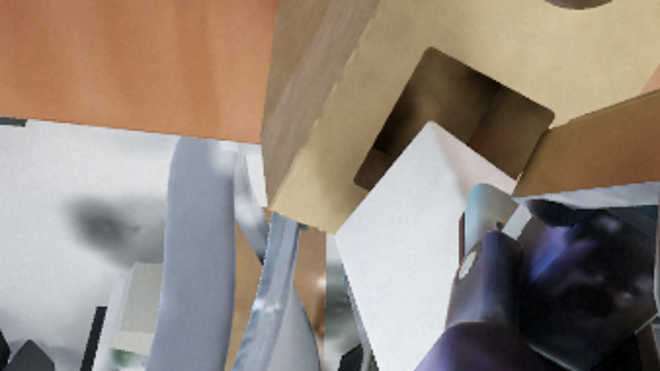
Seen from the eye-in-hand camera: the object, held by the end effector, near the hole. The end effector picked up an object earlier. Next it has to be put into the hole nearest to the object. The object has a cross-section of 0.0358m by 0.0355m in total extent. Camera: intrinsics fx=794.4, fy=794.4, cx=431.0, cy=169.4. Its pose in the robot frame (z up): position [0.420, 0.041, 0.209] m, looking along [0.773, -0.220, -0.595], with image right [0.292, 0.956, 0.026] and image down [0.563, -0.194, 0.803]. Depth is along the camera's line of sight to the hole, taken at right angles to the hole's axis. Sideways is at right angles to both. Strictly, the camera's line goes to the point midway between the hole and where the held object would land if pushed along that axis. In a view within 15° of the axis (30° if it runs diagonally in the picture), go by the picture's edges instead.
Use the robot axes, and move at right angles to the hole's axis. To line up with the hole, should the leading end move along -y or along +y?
+y
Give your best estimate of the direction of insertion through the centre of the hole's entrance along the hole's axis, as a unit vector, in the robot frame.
[0.40, -0.34, -0.85]
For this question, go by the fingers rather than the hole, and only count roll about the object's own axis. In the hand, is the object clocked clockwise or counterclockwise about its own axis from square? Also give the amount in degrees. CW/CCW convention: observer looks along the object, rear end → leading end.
clockwise, 8 deg
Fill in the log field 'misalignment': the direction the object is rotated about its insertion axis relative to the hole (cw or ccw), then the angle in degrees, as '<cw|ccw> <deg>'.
cw 9
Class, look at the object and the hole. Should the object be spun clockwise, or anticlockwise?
anticlockwise
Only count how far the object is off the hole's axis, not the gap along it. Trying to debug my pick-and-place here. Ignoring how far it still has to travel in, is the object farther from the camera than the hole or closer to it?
Farther
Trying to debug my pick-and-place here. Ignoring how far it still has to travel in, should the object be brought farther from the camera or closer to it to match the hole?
Closer
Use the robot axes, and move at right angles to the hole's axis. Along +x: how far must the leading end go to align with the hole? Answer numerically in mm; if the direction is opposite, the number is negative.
-8.5
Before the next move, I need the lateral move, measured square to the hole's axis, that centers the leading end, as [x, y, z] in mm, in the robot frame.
[-8.5, 9.2, -7.7]
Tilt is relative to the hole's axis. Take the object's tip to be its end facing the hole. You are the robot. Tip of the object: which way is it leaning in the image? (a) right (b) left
a
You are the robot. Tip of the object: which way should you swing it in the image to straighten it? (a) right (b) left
b
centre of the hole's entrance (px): [455, 147]
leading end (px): [439, 218]
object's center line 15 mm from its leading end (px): [452, 251]
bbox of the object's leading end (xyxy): [330, 117, 544, 307]
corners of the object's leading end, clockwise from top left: [429, 117], [544, 201], [447, 307], [330, 235]
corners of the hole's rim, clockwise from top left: [428, 44], [558, 113], [480, 239], [350, 183]
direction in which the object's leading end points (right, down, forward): [-0.18, -0.42, 0.89]
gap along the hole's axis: 9.3 mm
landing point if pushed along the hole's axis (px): [430, 201]
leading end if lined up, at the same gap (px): [466, 162]
